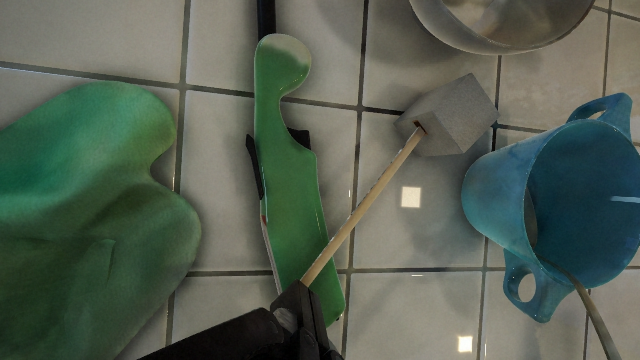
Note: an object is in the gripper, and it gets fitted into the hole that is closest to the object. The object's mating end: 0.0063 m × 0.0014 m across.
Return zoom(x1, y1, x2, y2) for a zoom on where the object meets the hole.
zoom(360, 70, 460, 170)
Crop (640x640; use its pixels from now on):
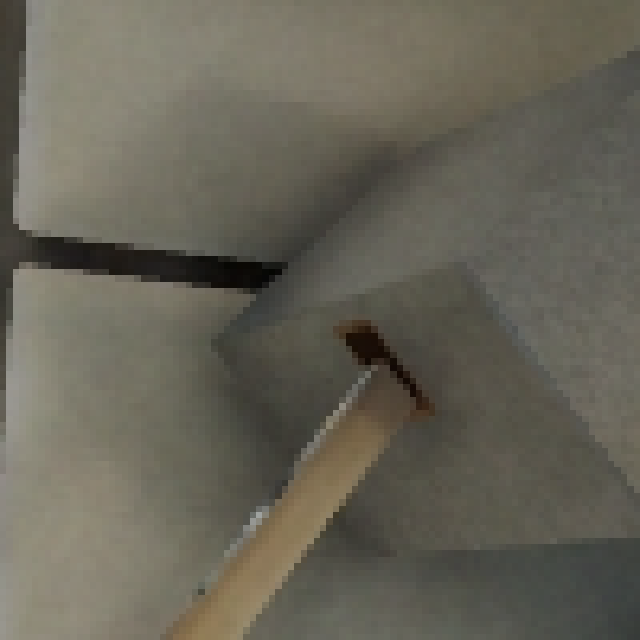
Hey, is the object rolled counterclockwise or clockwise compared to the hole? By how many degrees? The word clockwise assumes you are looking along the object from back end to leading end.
Can't tell exactly from this view: probably between 30 degrees clockwise and 15 degrees counterclockwise. A closer look or another angle would help.
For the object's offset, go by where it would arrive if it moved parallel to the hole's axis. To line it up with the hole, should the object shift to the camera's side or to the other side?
the other side
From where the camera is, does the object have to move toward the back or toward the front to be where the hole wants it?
back
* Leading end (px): (396, 381)
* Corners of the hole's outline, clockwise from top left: (340, 334), (370, 325), (431, 407), (400, 414)
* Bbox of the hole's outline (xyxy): [340, 325, 431, 414]
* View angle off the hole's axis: 60 degrees
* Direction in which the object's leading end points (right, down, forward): [0.62, -0.75, 0.21]
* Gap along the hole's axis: 1 mm
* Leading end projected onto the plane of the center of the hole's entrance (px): (403, 374)
